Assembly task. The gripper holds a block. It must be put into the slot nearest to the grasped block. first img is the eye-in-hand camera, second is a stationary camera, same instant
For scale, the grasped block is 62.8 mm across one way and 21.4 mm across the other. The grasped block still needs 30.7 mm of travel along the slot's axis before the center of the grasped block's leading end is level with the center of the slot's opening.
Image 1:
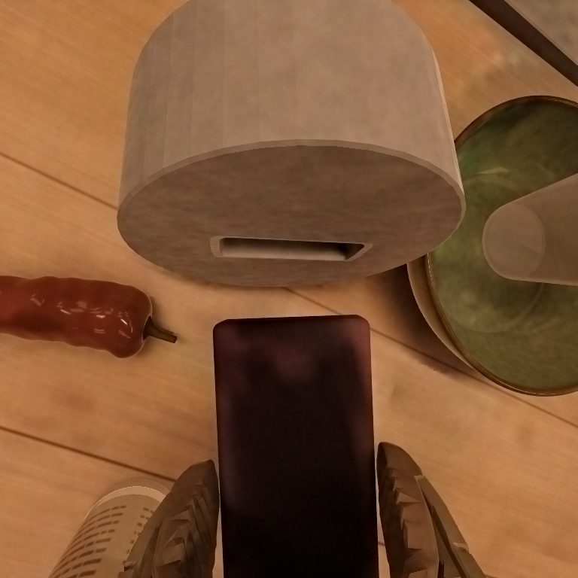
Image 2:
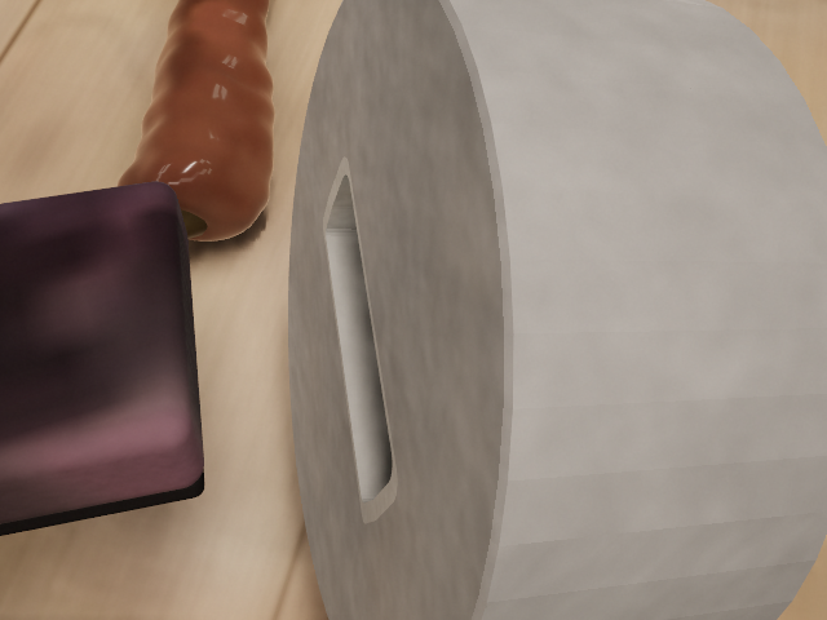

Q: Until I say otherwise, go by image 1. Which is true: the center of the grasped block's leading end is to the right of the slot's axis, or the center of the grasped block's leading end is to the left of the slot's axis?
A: Left
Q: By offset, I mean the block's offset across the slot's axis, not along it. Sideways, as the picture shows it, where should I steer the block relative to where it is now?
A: Further right
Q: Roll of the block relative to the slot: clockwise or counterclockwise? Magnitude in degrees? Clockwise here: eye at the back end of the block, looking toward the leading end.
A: 15 deg counterclockwise
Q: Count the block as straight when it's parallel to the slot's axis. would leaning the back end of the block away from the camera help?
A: no
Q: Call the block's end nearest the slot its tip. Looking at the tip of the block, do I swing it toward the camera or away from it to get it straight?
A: Away
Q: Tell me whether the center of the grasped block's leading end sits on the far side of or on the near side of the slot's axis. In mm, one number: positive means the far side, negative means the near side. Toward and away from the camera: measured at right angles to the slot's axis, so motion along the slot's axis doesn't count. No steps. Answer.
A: -1.5
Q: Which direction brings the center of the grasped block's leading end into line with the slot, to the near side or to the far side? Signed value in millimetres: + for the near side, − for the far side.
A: -1.5
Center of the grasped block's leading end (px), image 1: (290,317)
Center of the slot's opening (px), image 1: (291,250)
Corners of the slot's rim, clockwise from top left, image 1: (219,237), (367,244), (347,260), (219,256)
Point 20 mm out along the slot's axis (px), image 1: (293,293)
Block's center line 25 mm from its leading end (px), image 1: (293,376)
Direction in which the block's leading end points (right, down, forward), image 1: [-0.04, -1.00, -0.01]
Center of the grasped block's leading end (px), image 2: (191,324)
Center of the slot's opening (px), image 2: (354,334)
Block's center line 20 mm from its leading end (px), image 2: (78,343)
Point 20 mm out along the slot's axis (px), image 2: (251,335)
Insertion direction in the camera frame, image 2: [0.94, -0.01, 0.33]
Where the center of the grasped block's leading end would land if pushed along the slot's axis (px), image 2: (354,322)
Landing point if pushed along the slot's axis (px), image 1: (287,249)
